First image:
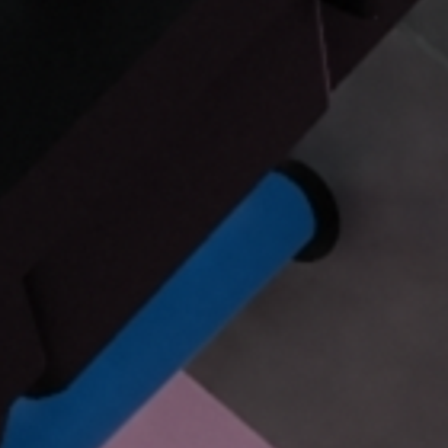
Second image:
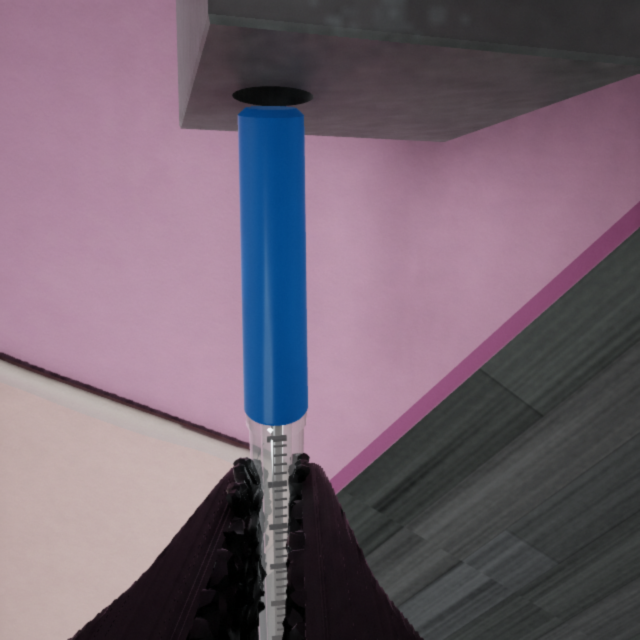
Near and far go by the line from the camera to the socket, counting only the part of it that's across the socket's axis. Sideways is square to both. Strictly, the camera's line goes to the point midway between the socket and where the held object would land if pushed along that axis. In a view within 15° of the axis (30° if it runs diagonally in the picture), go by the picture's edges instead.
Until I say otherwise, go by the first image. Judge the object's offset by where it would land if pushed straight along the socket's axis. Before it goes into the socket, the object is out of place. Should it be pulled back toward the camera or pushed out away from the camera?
Pushed out
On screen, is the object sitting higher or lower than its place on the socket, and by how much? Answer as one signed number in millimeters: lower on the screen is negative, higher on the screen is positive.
+1.2 mm
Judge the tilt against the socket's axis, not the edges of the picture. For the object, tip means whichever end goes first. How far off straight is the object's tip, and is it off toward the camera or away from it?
13°, toward the camera
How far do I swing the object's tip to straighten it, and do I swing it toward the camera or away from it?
13°, away from the camera
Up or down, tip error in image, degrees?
Up 10°
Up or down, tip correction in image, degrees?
Down 10°
